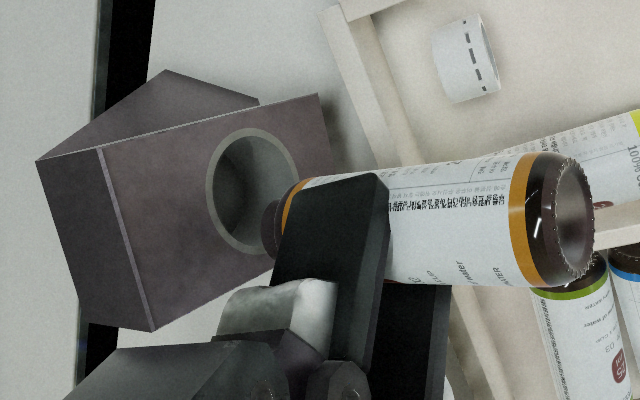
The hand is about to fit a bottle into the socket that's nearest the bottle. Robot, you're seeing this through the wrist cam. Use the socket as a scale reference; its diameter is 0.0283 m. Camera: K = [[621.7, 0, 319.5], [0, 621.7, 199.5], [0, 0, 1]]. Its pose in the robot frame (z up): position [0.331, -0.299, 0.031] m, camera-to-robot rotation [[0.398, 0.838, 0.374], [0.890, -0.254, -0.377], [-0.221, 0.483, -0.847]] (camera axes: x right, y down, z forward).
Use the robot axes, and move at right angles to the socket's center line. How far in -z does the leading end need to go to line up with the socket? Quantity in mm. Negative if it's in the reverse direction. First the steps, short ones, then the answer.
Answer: Move down in the image ≈ -10.2 mm, along [0.85, -0.20, 0.48]
Move away from the camera ≈ 0.5 mm, along [0.52, 0.33, -0.79]
z: -10.2 × 0.48 + 0.5 × -0.79 = -5.3 mm
So: 5.3
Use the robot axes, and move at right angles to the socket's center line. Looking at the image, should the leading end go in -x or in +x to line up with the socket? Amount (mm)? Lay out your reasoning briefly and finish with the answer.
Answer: Move down in the image ≈ -10.2 mm, along [0.85, -0.20, 0.48]
Move away from the camera ≈ 0.5 mm, along [0.52, 0.33, -0.79]
x: -10.2 × 0.85 + 0.5 × 0.52 = -8.4 mm
So: -x, 8.4 mm
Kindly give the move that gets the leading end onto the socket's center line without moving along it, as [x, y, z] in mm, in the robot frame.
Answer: [-8.5, 2.2, -5.3]
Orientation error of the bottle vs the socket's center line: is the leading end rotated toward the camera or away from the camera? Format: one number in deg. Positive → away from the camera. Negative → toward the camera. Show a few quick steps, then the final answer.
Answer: Leading end at x=284, y=230
50 mm back along its center line: x=469, y=222
If it were straight, that would be at x=467, y=225
The difference has a component of 3.1 px away from the camera
At about 2.58 px/mm, that's 3.1 / 2.58 = 1.2 mm
Its rear end leans asin(1.2 / 50) = 1° that way, so its leading end points toward the camera
So: -1
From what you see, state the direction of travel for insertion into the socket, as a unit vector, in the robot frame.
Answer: [0.00, -0.92, -0.38]
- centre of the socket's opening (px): x=256, y=191
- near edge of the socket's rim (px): x=212, y=192
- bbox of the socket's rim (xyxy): [212, 136, 295, 246]
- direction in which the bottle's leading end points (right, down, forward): [-0.75, 0.06, 0.65]
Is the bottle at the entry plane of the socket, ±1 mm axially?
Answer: no
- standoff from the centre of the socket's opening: 9.7 mm
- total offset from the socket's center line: 10.3 mm
